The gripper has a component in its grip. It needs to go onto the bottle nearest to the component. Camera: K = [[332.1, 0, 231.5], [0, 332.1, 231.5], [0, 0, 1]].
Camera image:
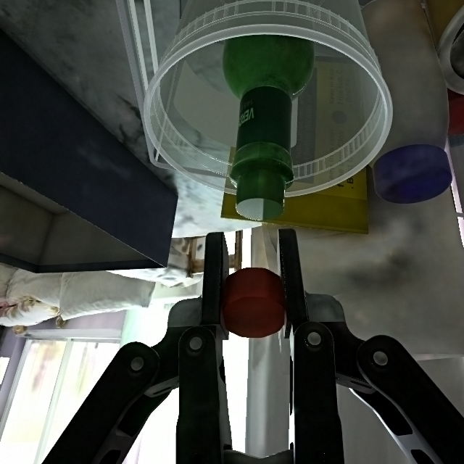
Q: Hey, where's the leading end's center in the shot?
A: [253, 288]
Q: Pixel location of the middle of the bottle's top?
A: [259, 209]
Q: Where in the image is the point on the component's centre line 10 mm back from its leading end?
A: [253, 309]
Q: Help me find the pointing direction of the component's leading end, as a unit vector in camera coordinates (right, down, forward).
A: [0.03, -0.60, 0.80]
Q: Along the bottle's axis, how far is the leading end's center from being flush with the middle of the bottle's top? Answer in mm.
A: 33.2 mm
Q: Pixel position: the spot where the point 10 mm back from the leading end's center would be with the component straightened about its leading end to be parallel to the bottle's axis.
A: [251, 315]
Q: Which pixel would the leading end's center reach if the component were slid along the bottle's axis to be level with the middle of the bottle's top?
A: [258, 211]
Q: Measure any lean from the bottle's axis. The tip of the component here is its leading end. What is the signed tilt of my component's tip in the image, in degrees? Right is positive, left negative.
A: -4°
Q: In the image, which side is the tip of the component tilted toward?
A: Left
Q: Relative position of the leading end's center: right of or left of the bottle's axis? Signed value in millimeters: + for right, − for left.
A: -0.6
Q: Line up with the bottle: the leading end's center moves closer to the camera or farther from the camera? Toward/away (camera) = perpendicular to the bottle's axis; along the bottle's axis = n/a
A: closer
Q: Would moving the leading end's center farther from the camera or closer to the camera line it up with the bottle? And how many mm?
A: closer, 1.9 mm
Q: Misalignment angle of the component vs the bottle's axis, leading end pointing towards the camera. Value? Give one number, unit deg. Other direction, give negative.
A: -30
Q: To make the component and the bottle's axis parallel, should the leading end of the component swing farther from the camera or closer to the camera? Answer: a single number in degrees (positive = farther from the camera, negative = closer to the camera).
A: -30
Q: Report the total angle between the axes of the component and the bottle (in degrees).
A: 30°
